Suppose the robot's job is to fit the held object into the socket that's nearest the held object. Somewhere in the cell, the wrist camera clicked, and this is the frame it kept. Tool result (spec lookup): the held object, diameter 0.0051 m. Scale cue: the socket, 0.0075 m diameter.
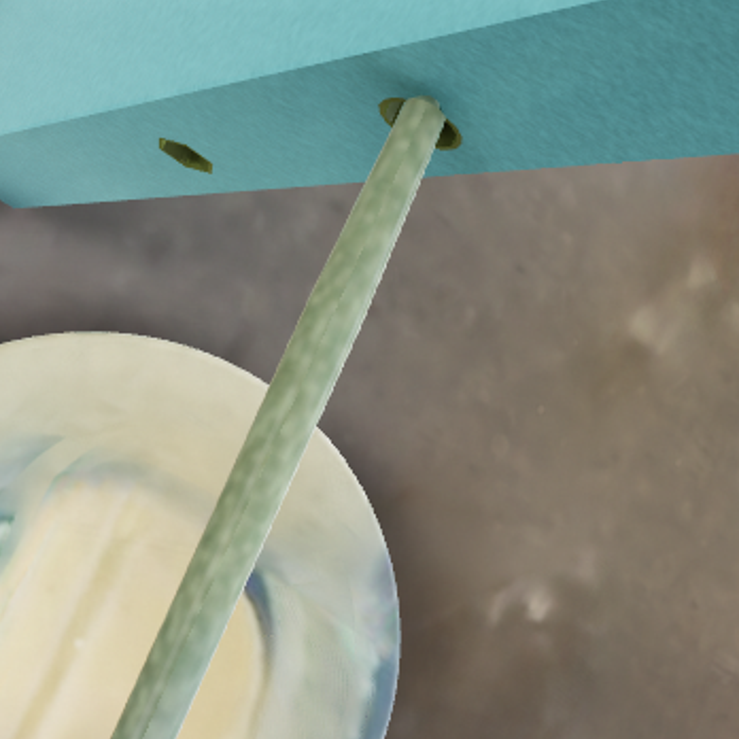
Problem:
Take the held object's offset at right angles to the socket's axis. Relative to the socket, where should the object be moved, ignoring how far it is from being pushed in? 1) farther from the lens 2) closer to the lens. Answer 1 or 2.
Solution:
1
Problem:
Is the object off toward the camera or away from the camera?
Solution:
toward the camera
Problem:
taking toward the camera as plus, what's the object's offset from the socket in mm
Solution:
+6.0 mm
